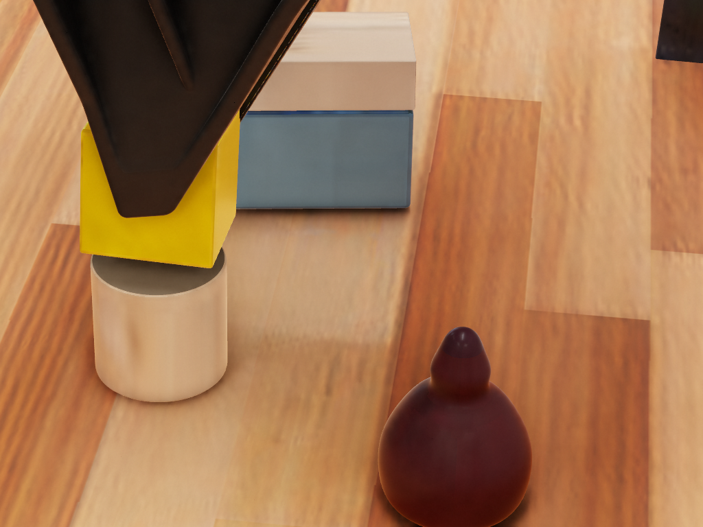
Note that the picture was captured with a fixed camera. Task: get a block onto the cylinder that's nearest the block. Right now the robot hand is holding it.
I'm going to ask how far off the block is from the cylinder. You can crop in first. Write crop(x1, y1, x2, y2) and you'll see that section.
crop(10, 110, 270, 370)
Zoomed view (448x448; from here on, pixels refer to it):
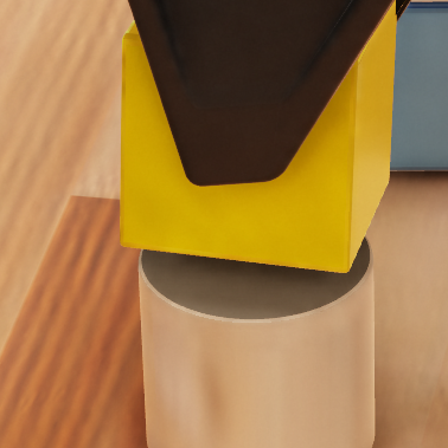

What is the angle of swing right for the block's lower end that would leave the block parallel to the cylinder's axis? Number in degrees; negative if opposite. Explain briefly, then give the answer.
Lower end at (257, 214)
10 mm back along its center line: (259, 144)
If it were straight, that would be at (255, 148)
The difference has a component of 4.0 px right
At about 7.88 px/mm, that's 4.0 / 7.88 = 0.5 mm
Its upper end leans asin(0.5 / 10) = 3° that way, so its lower end points left
=> 3

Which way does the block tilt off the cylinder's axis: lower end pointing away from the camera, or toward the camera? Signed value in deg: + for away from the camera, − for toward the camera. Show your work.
If it were straight, the block would be seen about 58° from end-on
It's seen about 64° from end-on
Its upper end leans 64 - 58 = 6° away from the camera, so its lower end points toward the camera
=> -6

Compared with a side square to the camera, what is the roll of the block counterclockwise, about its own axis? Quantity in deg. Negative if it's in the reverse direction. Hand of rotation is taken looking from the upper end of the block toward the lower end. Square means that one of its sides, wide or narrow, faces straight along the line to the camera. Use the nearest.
-12

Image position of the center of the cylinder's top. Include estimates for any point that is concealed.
(255, 255)

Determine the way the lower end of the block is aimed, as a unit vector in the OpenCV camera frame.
[-0.07, 0.89, 0.45]

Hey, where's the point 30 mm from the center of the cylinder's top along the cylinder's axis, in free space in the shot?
(250, 54)

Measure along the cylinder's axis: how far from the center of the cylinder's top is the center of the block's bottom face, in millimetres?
6.5 mm

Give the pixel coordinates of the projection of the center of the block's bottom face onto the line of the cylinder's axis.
(254, 212)

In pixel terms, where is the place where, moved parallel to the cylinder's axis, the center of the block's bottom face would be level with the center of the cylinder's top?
(258, 257)
